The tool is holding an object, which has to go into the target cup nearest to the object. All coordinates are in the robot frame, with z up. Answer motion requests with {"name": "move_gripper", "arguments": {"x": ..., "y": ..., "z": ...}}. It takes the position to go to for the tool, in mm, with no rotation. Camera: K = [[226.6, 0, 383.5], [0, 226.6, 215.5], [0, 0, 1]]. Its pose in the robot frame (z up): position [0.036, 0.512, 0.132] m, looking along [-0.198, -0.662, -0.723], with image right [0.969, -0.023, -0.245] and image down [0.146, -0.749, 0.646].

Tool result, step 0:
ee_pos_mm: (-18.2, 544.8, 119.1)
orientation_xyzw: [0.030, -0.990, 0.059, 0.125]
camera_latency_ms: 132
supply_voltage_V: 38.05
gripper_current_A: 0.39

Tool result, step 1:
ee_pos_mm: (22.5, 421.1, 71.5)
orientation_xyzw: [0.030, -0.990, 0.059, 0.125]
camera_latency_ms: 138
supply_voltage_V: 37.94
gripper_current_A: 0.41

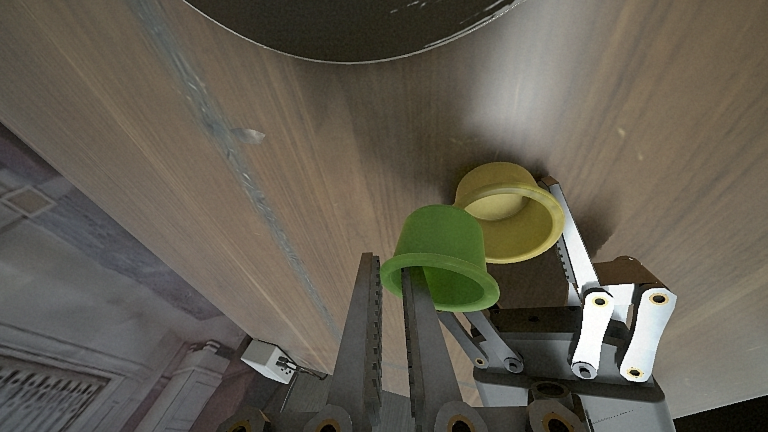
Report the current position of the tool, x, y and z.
(22.5, 421.1, 71.5)

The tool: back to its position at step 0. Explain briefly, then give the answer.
Now at (22.5, 421.1, 71.5)
Move by (-40.7, 123.7, 47.6)
x: 22.5 - 40.7 = -18.2
y: 421.1 + 123.7 = 544.8
z: 71.5 + 47.6 = 119.1
Answer: {"name": "move_gripper", "arguments": {"x": -18.2, "y": 544.8, "z": 119.1}}

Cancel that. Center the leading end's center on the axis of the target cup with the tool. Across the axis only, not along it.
{"name": "move_gripper", "arguments": {"x": 51.9, "y": 420.8, "z": 71.5}}

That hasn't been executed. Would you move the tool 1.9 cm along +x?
{"name": "move_gripper", "arguments": {"x": 41.5, "y": 421.1, "z": 71.5}}
